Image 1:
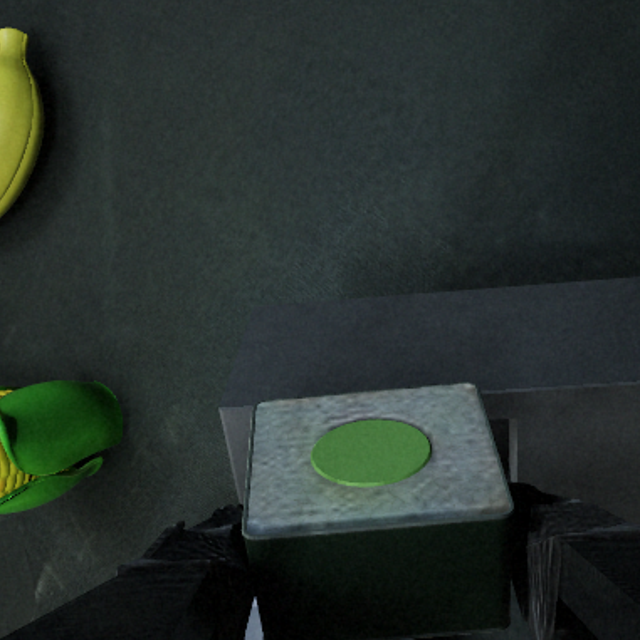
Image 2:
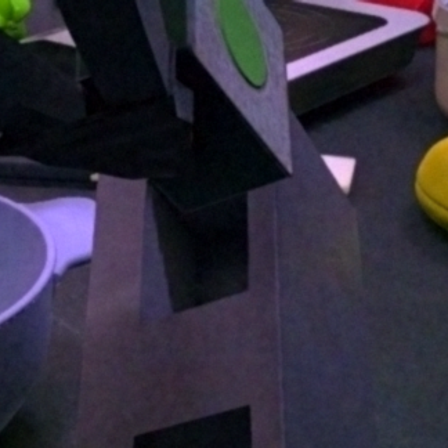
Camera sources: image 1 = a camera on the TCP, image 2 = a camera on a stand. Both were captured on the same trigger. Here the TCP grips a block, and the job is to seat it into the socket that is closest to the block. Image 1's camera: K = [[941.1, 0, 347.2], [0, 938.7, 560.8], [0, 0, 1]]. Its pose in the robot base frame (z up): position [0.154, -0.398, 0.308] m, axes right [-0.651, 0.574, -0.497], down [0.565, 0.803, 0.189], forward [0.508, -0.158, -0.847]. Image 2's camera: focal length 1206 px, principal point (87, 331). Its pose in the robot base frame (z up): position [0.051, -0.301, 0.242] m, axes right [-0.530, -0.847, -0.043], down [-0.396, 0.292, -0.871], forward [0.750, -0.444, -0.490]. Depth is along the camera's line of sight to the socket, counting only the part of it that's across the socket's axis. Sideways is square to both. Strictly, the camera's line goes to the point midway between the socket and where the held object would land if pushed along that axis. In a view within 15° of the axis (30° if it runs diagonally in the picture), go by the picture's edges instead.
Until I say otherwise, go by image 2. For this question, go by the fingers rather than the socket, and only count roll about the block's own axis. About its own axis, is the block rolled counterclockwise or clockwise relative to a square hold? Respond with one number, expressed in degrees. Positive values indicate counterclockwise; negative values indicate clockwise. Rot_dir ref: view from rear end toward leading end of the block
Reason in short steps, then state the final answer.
Across its leading end, its midline runs from (186, 140) to (289, 101)
Square in the fingers, that would run from (186, 138) to (289, 103)
So it's rolled about 3° counterclockwise
Final answer: +3
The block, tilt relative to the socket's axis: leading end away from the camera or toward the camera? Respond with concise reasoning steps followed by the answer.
If it were straight, the block would be seen about 52° from end-on
It's seen about 47° from end-on
Its rear end leans 52 - 47 = 5° toward the camera, so its leading end points away from the camera
Final answer: Away
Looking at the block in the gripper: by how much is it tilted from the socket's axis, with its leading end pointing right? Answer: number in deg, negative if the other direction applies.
+3
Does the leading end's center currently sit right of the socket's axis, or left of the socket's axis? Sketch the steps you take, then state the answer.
Leading end at (236, 121), socket at (193, 231)
Gap along the axis ≈ 16.8 mm
Pushed straight in, it lands at (274, 176)
Its miss has a component of 97.6 px right
Scale that way ≈ 5.07 px/mm
Offset = 97.6 / 5.07 = 19.3 mm
Final answer: Right
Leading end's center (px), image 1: (368, 445)
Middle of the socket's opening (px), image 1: (416, 476)
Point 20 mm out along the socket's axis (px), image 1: (414, 537)
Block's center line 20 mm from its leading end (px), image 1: (375, 512)
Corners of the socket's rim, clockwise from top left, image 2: (145, 179), (246, 141), (249, 290), (138, 325)
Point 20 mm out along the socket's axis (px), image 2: (144, 169)
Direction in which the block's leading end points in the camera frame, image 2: [0.55, 0.45, 0.71]
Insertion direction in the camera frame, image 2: [0.53, 0.53, 0.66]
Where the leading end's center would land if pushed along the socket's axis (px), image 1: (373, 397)
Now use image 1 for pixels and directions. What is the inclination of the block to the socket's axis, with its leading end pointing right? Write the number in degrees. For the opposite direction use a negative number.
-6
